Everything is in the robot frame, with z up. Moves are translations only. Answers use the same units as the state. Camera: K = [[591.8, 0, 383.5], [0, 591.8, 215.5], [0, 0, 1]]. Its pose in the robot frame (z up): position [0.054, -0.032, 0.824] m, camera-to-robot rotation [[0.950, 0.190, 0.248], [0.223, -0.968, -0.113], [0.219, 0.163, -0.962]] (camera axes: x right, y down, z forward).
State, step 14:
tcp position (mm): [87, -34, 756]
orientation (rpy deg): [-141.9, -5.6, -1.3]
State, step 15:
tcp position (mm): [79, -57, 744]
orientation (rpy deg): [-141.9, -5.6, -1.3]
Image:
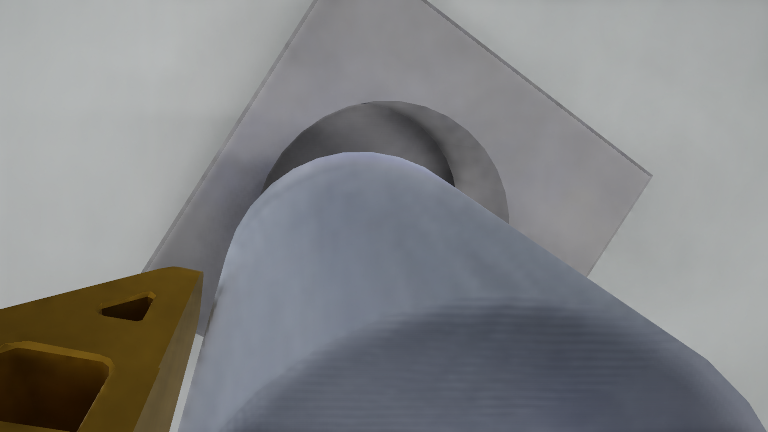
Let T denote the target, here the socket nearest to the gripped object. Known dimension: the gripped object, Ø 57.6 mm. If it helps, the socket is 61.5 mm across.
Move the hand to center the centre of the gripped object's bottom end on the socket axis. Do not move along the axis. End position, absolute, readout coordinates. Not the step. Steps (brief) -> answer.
Now at [79, -57, 744]
Move by [6, 11, 0]
x: 79 + 6 = 85
y: -57 + 11 = -46
z: 744 + 0 = 744
So: [85, -46, 744]
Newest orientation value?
[-141.9, -5.6, -1.3]
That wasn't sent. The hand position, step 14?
[87, -34, 756]
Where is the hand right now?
[79, -57, 744]
